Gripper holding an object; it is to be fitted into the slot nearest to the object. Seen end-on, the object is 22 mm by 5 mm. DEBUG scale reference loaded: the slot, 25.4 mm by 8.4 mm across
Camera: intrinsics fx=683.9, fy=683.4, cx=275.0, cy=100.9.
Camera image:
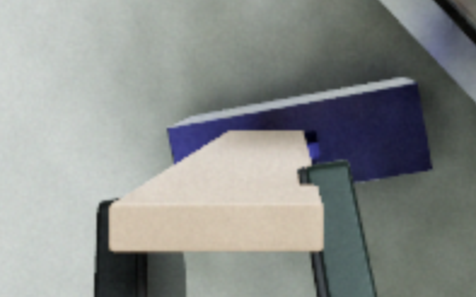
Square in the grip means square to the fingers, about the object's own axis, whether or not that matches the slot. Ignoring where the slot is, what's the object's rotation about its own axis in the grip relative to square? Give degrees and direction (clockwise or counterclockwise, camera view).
9° clockwise
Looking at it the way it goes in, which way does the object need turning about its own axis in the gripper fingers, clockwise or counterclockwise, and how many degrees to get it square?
9° counterclockwise
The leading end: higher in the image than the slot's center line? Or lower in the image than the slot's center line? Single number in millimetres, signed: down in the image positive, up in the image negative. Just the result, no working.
-4.8
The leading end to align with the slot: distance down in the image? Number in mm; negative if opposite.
4.8
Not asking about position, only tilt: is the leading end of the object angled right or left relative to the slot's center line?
Left
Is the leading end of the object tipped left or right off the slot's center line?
Left
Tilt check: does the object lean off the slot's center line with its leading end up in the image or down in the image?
Down
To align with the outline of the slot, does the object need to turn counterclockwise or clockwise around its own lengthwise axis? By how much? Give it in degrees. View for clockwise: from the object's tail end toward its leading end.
Counterclockwise, 10 degrees
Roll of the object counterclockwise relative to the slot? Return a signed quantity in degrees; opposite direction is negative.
-10
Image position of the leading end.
(265, 138)
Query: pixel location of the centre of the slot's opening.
(277, 150)
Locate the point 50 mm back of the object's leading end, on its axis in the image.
(257, 154)
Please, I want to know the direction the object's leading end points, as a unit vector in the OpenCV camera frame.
[0.02, -0.01, 1.00]
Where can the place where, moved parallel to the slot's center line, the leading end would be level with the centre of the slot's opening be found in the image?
(268, 135)
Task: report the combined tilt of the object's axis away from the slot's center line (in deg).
5 degrees
